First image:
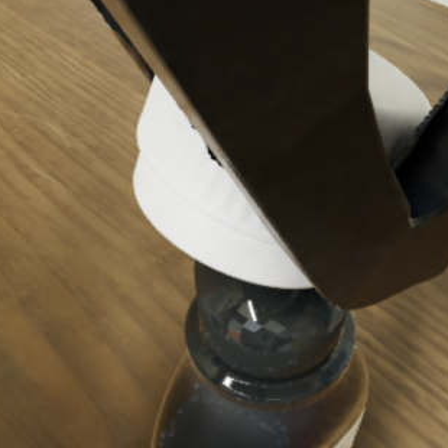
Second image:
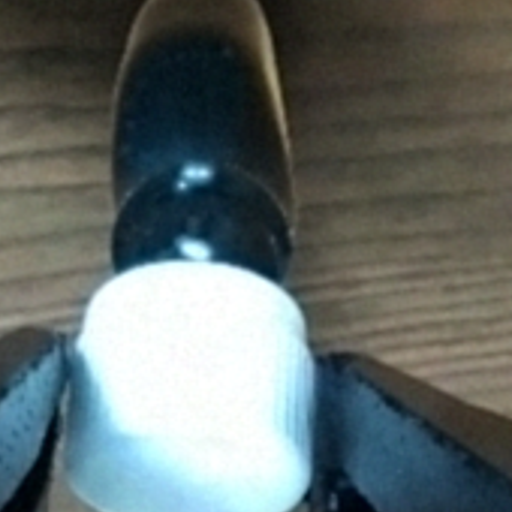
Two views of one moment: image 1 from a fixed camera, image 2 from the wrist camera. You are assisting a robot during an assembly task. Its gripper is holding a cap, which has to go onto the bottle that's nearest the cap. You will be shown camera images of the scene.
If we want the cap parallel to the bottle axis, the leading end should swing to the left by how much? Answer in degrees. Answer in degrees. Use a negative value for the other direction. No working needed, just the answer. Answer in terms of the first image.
-19
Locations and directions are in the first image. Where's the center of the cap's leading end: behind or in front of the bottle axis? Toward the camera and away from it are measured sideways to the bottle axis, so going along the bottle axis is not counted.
in front
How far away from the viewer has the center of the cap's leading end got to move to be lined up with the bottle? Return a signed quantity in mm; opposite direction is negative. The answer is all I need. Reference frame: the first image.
3
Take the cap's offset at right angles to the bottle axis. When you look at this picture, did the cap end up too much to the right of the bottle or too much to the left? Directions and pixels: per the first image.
left
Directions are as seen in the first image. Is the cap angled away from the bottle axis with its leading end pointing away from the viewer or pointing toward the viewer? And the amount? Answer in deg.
13° toward
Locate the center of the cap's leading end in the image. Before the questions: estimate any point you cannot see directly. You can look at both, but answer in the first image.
(247, 212)
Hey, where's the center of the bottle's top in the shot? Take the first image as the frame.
(274, 267)
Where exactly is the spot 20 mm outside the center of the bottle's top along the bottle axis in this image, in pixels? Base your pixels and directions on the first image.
(282, 161)
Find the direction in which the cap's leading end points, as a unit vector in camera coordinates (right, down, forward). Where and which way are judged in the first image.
[-0.39, 0.73, 0.57]
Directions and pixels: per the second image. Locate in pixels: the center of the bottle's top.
(198, 301)
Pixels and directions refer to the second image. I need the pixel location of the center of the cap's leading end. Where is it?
(195, 327)
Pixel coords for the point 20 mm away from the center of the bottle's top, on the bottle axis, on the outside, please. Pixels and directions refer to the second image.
(193, 386)
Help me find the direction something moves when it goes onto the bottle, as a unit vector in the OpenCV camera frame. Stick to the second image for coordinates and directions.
[0.02, -0.34, 0.94]
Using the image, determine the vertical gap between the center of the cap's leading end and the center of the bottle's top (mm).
14
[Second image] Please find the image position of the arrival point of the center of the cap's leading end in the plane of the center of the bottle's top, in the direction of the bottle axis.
(198, 272)
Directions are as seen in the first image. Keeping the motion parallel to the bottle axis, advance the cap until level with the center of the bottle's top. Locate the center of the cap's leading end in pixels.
(247, 281)
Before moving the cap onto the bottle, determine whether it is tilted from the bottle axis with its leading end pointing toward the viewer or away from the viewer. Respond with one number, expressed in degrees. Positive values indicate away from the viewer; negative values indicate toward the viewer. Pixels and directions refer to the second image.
-23
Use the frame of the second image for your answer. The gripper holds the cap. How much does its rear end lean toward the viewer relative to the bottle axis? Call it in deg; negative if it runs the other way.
-23
